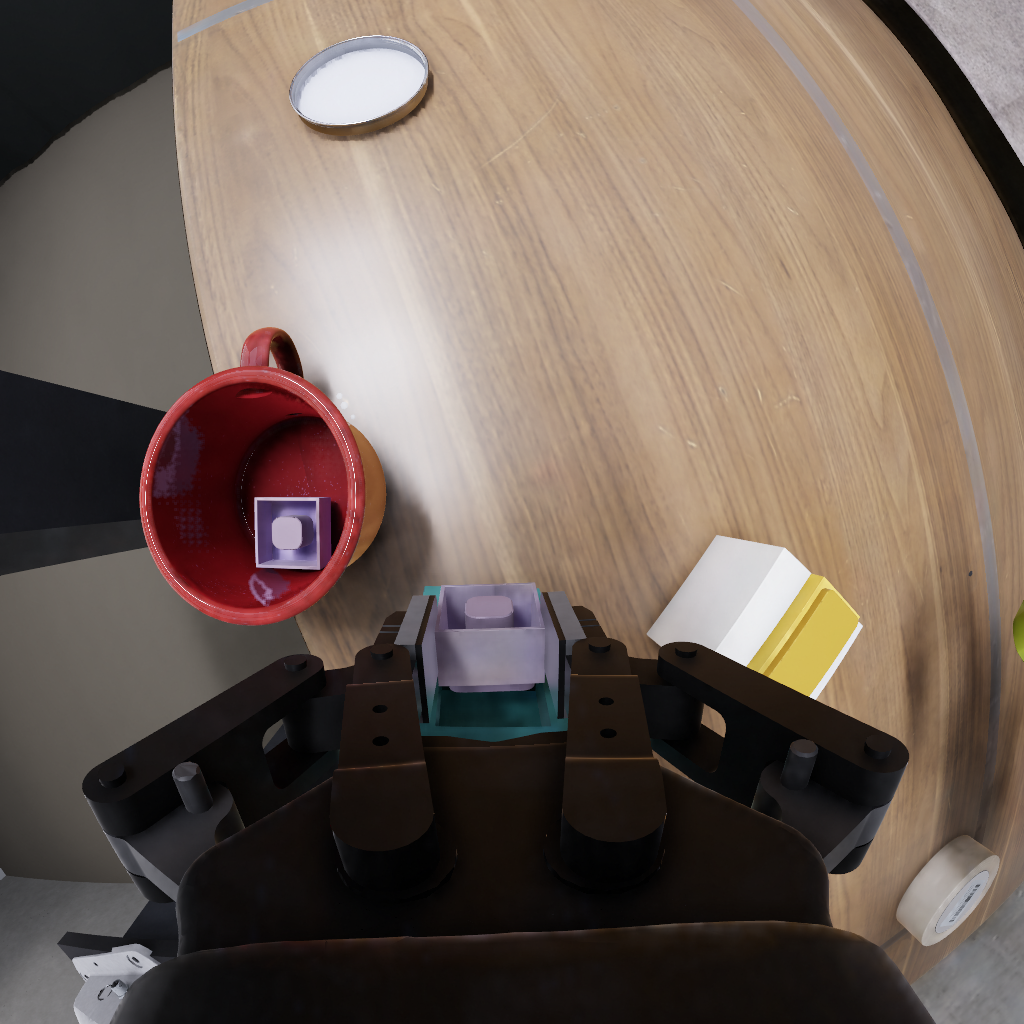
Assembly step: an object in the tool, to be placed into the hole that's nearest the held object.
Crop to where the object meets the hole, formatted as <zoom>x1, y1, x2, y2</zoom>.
<zoom>410, 550, 630, 770</zoom>
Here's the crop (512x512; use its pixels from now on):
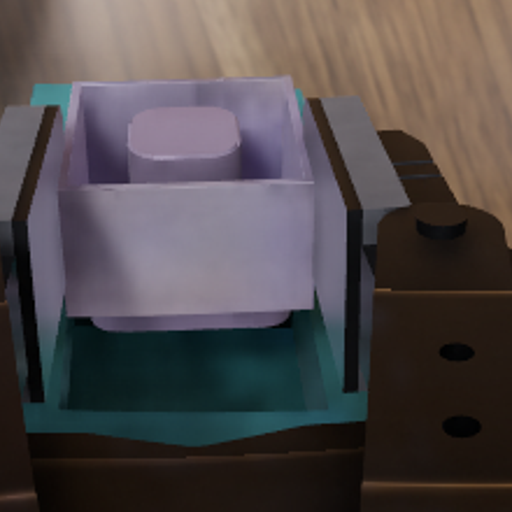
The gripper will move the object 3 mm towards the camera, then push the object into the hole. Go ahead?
Not yet. Swing the object's rear end 4° right and 2° towards the camera, pivoting on its leading end. Then make that move, and slide it straight in.
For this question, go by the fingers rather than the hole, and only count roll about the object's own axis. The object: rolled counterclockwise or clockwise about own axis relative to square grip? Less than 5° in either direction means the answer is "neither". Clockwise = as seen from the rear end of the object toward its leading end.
neither
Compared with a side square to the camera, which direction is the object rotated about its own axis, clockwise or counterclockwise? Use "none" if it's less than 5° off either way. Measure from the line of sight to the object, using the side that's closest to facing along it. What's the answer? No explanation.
none
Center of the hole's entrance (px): (189, 329)
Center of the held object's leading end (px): (189, 276)
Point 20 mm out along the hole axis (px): (194, 214)
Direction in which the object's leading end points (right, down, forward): [0.01, 0.96, 0.29]
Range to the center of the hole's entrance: 17.3 cm
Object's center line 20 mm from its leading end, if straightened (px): (194, 156)
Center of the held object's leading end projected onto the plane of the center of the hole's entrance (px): (187, 317)
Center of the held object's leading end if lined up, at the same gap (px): (191, 287)
